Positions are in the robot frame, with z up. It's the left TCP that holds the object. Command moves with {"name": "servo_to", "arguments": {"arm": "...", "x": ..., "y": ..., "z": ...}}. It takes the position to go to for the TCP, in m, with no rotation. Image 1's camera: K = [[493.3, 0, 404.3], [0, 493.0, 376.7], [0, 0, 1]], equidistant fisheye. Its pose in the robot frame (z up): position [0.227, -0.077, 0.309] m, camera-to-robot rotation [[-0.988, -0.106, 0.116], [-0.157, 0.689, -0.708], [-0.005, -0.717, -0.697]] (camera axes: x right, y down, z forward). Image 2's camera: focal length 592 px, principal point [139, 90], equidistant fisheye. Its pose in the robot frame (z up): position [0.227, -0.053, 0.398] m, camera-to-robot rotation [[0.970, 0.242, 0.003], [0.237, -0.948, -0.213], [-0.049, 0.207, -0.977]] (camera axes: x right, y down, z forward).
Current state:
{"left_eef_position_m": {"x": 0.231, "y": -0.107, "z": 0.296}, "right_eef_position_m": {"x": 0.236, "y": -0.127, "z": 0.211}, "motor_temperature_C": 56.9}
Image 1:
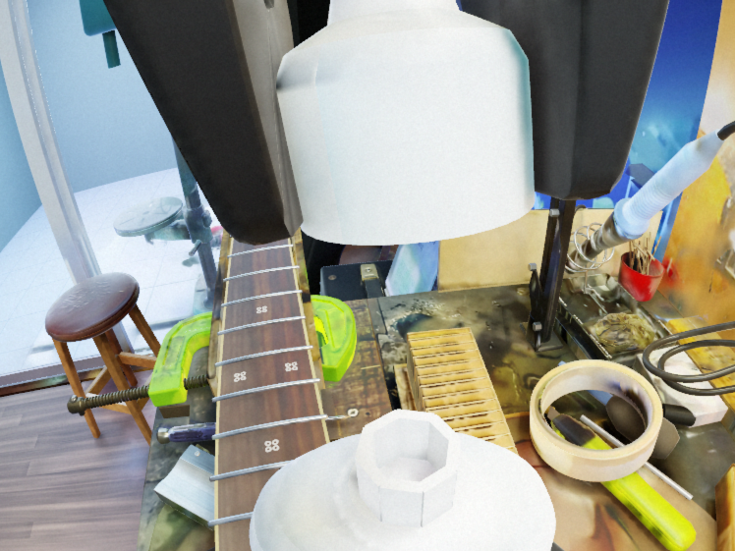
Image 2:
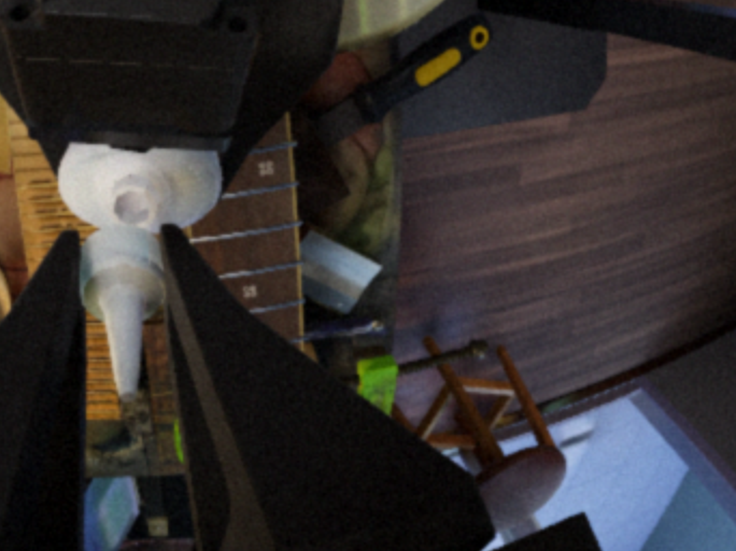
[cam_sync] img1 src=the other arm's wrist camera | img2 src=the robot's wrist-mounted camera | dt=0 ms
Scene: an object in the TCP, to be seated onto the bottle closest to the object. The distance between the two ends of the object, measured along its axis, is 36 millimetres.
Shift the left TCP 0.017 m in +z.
{"name": "servo_to", "arguments": {"arm": "left", "x": 0.231, "y": -0.107, "z": 0.313}}
